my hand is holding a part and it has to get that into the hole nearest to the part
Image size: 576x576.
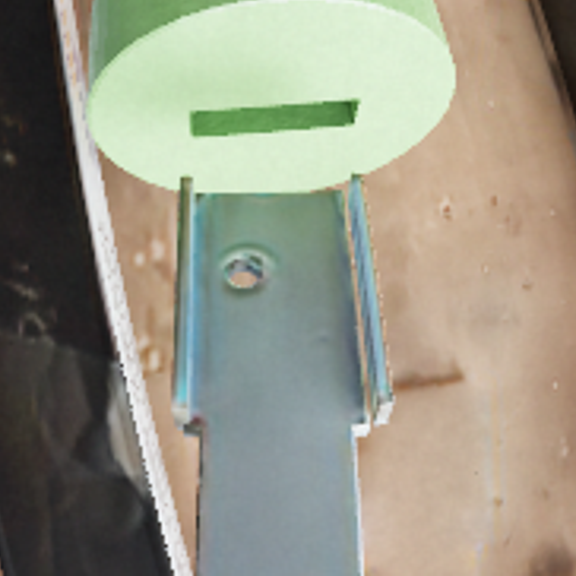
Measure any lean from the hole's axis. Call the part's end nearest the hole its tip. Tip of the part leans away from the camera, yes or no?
Yes

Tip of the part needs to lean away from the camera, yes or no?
No

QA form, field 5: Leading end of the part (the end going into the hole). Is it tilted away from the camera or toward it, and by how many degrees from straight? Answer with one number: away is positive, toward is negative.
14°

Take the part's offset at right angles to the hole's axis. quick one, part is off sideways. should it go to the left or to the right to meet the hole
to the right

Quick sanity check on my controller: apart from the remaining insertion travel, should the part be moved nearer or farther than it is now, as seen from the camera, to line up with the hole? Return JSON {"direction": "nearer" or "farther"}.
{"direction": "farther"}

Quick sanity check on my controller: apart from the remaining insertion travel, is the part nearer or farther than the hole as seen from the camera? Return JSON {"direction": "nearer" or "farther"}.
{"direction": "nearer"}

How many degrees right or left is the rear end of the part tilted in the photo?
3° left.
